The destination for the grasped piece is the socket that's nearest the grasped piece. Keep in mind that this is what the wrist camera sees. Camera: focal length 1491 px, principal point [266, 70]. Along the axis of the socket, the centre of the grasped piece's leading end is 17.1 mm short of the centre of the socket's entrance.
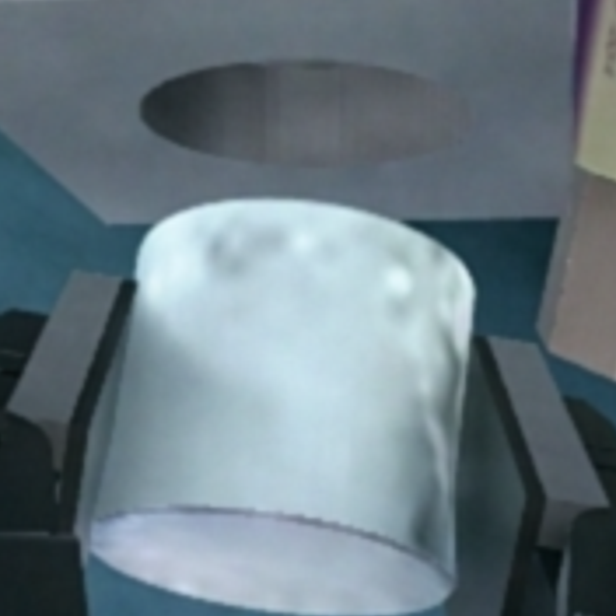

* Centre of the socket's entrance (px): [306, 119]
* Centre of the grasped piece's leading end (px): [305, 275]
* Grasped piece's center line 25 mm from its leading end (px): [275, 518]
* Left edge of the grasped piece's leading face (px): [140, 257]
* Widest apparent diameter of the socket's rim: 337 px
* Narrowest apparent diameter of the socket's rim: 106 px
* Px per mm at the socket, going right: 9.4
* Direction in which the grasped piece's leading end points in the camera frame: [0.13, -0.84, 0.53]
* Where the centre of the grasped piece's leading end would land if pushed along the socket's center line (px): [309, 117]
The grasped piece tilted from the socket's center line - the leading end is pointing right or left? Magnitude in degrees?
Right, 5°
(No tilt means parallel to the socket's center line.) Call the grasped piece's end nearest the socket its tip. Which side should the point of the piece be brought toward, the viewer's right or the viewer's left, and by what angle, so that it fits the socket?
The viewer's left, 5°
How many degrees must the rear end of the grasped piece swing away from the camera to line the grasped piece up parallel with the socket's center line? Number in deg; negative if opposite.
13
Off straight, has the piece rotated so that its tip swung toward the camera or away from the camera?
Away from the camera
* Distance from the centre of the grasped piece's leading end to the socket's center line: 0 mm
